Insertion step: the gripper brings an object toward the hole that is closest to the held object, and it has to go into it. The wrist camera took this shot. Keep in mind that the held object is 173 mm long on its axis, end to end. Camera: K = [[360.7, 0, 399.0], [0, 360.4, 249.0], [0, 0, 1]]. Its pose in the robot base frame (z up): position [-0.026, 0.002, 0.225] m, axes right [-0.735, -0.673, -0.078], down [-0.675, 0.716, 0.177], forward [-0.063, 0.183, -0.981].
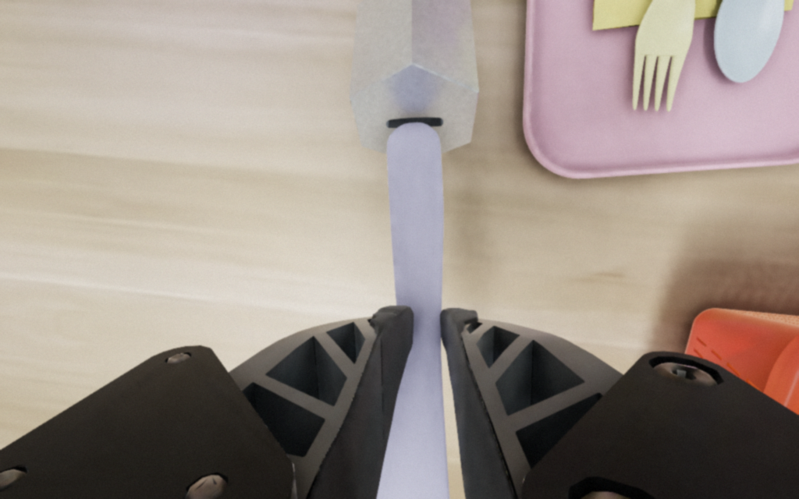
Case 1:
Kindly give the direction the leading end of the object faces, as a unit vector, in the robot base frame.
[0.58, -0.60, -0.55]

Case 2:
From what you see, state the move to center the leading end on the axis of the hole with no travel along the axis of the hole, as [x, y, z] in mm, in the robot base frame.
[-1.0, 0.9, -2.1]

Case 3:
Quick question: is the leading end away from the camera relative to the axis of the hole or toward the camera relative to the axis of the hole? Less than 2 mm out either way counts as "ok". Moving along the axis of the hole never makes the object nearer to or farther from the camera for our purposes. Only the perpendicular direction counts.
toward

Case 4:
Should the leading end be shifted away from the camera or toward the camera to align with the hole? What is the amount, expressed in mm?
away, 2 mm

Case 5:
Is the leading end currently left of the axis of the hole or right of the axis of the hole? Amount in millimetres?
0 mm

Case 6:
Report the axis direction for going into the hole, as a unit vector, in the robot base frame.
[0.59, -0.60, -0.55]

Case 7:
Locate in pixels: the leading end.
(414, 123)

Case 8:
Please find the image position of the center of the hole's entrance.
(414, 122)

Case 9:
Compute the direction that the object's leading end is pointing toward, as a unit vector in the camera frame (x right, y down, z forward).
[0.01, -0.92, 0.39]

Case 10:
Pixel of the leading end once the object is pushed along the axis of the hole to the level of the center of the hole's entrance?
(414, 117)
